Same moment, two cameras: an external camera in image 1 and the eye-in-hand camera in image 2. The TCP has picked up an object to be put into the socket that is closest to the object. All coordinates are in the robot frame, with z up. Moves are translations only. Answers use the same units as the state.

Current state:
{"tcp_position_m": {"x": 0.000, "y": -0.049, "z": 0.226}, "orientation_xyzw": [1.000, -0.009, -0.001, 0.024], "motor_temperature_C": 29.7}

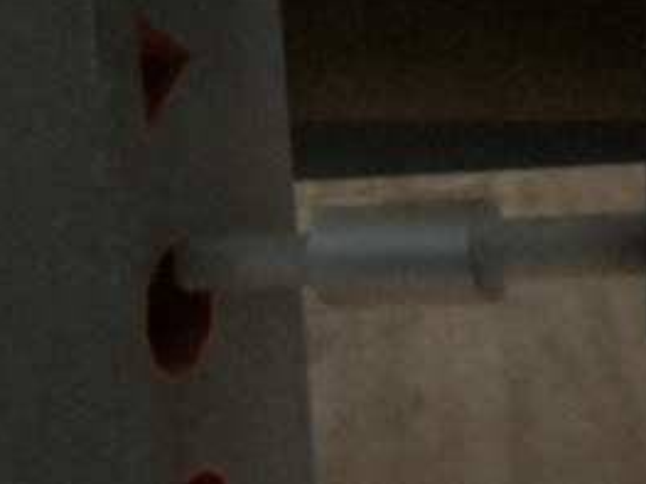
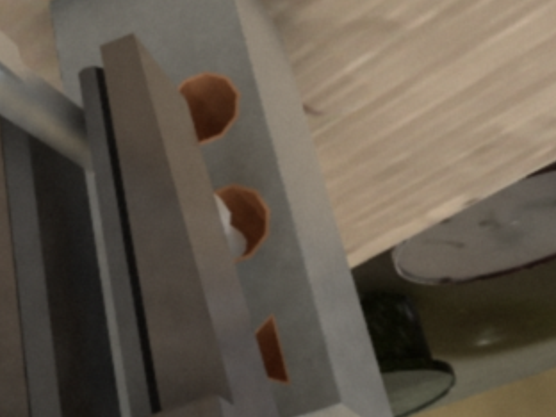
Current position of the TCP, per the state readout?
{"x": 0.000, "y": -0.049, "z": 0.226}
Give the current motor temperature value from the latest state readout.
29.7 C
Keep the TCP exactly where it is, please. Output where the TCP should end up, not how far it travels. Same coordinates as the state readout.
{"x": 0.000, "y": -0.049, "z": 0.226}
